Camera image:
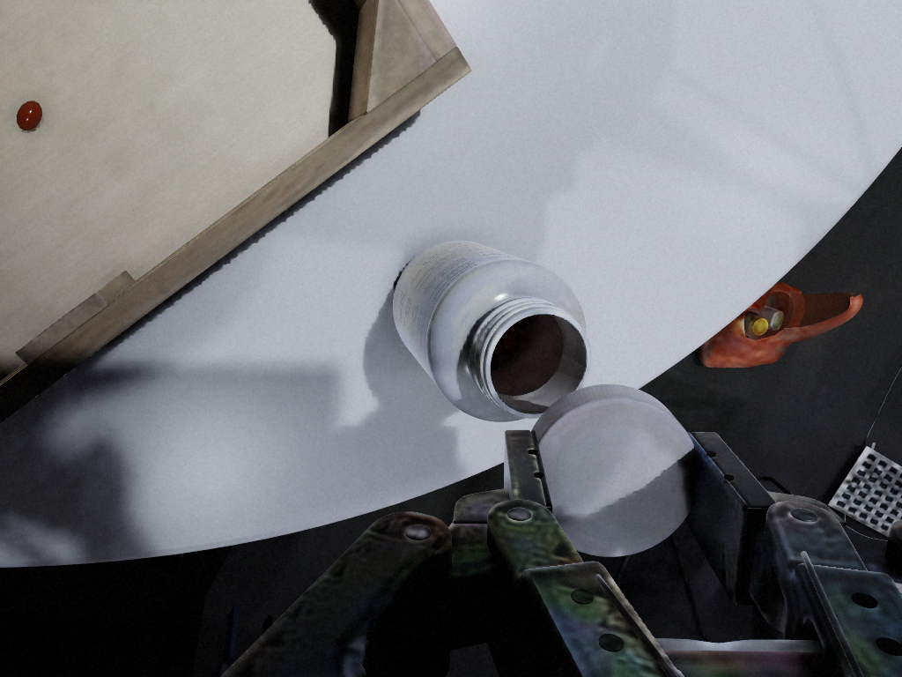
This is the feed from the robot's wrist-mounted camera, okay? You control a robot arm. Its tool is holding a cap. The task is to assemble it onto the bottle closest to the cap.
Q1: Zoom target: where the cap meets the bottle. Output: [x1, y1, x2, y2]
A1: [390, 190, 790, 590]
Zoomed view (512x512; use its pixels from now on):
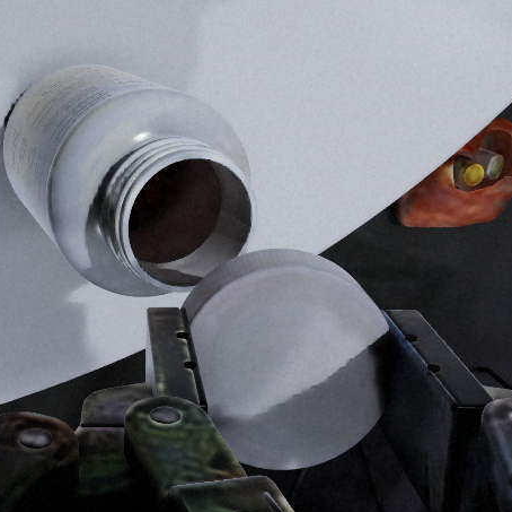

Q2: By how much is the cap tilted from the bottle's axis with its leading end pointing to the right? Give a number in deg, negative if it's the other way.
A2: +16

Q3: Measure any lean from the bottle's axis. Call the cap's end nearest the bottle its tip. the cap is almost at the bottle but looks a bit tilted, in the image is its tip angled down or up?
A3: its tip is angled down.

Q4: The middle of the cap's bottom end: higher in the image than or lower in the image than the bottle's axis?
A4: Lower

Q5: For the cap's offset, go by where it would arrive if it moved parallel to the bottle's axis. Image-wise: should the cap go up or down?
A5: Up
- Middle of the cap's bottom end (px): (274, 348)
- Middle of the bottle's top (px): (191, 223)
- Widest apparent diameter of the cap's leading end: 210 px
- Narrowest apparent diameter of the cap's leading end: 193 px
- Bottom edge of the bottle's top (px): (188, 293)
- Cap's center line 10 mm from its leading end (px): (285, 369)
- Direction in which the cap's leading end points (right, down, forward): [0.01, -0.21, 0.98]
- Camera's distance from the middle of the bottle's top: 20.7 cm
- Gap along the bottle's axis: 42.9 mm
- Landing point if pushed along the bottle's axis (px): (188, 274)
